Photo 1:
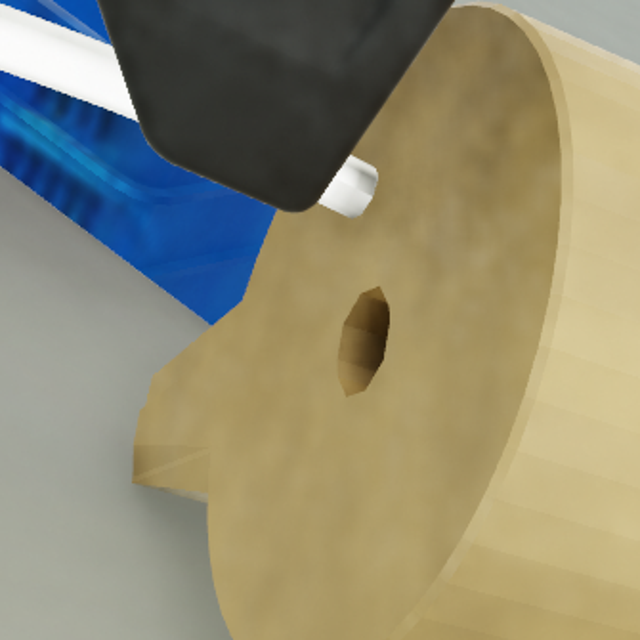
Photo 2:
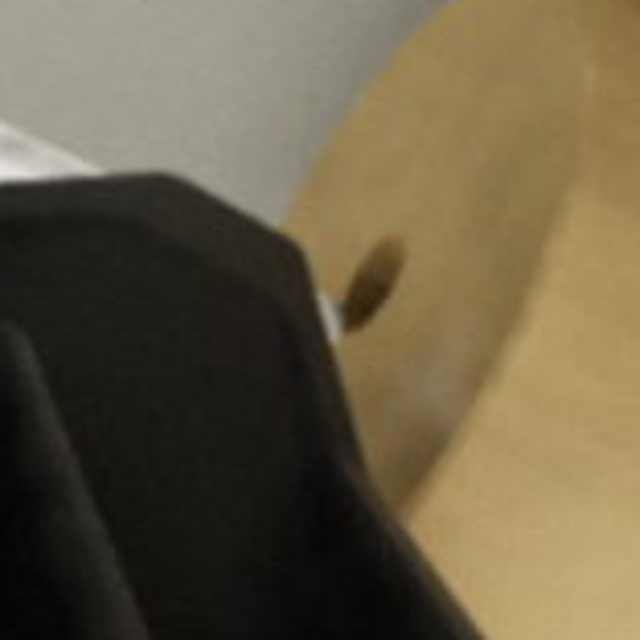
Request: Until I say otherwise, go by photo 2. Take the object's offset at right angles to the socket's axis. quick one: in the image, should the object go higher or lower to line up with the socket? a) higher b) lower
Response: a
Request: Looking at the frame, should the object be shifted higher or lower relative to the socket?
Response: Higher
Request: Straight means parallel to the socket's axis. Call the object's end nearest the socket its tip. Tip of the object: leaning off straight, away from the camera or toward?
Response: Away
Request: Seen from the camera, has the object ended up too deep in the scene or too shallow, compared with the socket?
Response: Too shallow
